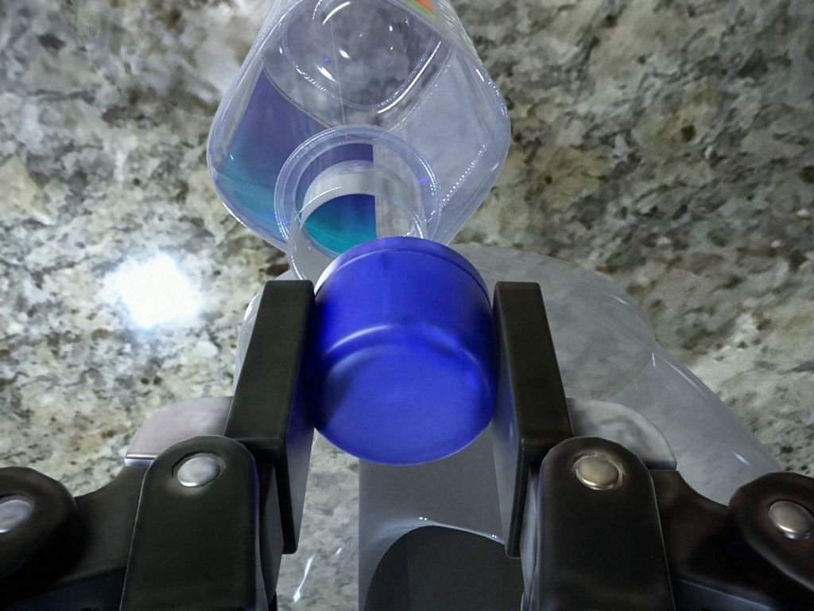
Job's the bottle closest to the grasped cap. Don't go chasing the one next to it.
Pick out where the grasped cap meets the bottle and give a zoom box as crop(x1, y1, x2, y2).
crop(140, 90, 540, 490)
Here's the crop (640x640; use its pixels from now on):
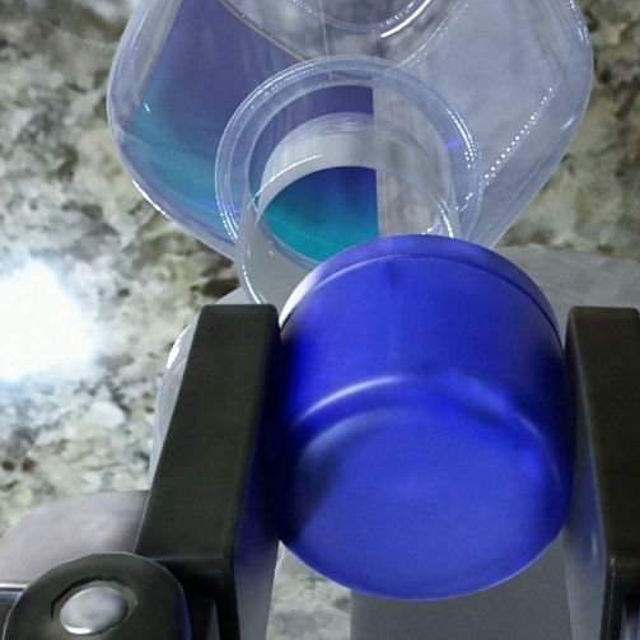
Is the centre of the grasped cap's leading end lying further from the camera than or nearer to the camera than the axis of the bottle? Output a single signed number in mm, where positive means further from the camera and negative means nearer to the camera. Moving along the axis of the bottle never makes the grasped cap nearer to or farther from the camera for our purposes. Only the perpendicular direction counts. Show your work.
Leading end at [418, 355], bottle at [349, 256]
Gap along the axis ≈ 9.5 mm
Pushed straight on, it lands at [414, 311]
Its miss has a component of 57.4 px further from the camera
Scale that way ≈ 7.84 px/mm
Offset = 57.4 / 7.84 = 7.3 mm
So: 7.3
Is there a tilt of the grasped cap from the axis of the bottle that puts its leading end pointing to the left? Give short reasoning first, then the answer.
Leading end at [418, 355]
20 mm back along its center line: [416, 481]
If it were straight, that would be at [428, 467]
The difference has a component of 11.7 px to the left
At about 10.63 px/mm, that's 11.7 / 10.63 = 1.1 mm
Its tail end leans asin(1.1 / 20) = 3° that way, so its leading end points to the right
So: no
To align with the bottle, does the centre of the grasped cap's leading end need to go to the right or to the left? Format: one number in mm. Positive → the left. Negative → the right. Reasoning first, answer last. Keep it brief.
Leading end at [418, 355], bottle at [349, 256]
Gap along the axis ≈ 9.5 mm
Pushed straight on, it lands at [414, 311]
Its miss has a component of 62.6 px to the right
Scale that way ≈ 8.91 px/mm
Offset = 62.6 / 8.91 = 7.0 mm
So: 7.0
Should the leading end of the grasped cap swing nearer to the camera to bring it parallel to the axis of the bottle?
no
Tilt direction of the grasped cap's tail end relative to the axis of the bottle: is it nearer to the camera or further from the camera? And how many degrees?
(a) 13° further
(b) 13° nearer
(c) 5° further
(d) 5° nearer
c
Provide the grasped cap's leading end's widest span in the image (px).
287
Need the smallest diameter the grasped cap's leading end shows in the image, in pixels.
230
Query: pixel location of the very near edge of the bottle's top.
[343, 148]
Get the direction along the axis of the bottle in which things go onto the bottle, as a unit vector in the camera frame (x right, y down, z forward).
[-0.05, -0.52, 0.85]
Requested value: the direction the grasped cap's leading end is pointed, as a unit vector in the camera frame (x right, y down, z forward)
[0.00, -0.59, 0.81]
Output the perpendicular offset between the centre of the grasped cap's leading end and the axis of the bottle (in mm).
10.1
